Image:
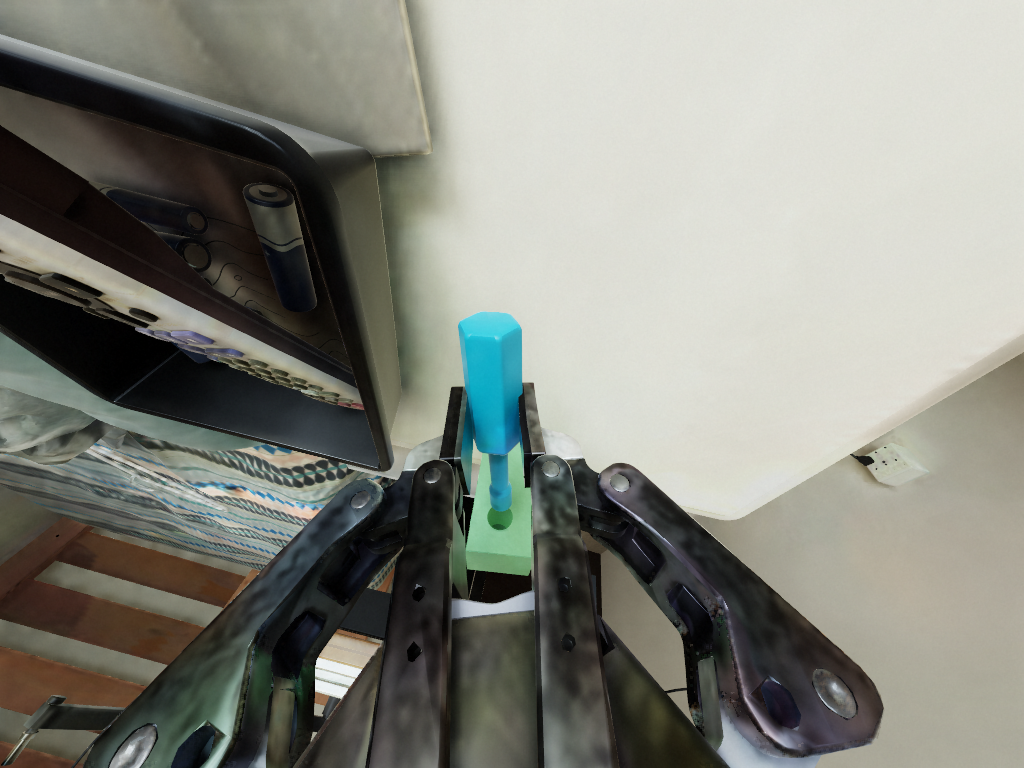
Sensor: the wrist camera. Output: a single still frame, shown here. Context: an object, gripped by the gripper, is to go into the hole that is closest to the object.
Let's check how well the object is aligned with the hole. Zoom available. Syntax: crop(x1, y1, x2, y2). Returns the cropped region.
crop(460, 430, 580, 550)
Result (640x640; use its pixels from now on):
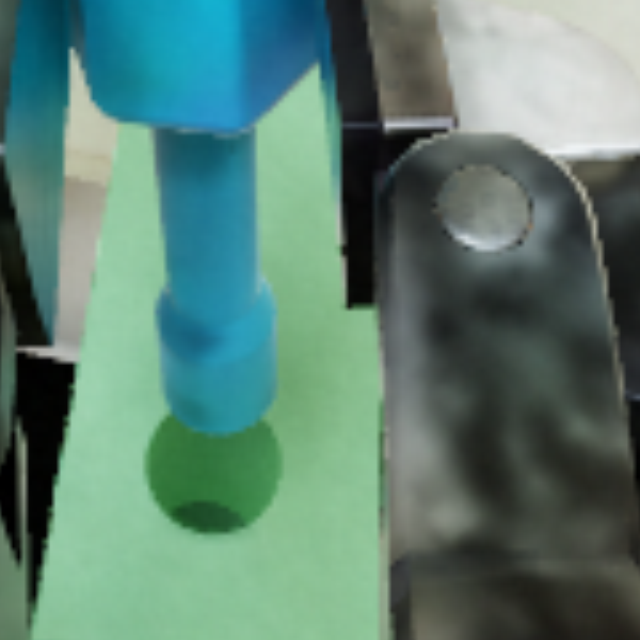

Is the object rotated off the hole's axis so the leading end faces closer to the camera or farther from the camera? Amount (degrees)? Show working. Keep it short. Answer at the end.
Leading end at [220, 381]
50 mm back along its center line: [202, 54]
If it were straight, that would be at [251, 107]
The difference has a component of 50.6 px farther from the camera
At about 10.05 px/mm, that's 50.6 / 10.05 = 5.0 mm
Its back end leans asin(5.0 / 50) = 6° that way, so its leading end points closer to the camera
Final answer: Closer, 6°

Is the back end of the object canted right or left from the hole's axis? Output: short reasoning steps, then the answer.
Leading end at [220, 381]
50 mm back along its center line: [202, 54]
If it were straight, that would be at [251, 107]
The difference has a component of 56.4 px left
At about 11.98 px/mm, that's 56.4 / 11.98 = 4.7 mm
Its back end leans asin(4.7 / 50) = 5° that way, so its leading end points right
Final answer: Left
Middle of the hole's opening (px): [213, 463]
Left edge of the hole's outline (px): [145, 455]
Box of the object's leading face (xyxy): [161, 329, 278, 437]
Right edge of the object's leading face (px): [279, 385]
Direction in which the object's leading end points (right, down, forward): [0.01, 0.79, 0.61]
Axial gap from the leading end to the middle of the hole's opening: 16.4 mm
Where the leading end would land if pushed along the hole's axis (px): [212, 448]
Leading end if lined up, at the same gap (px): [221, 397]
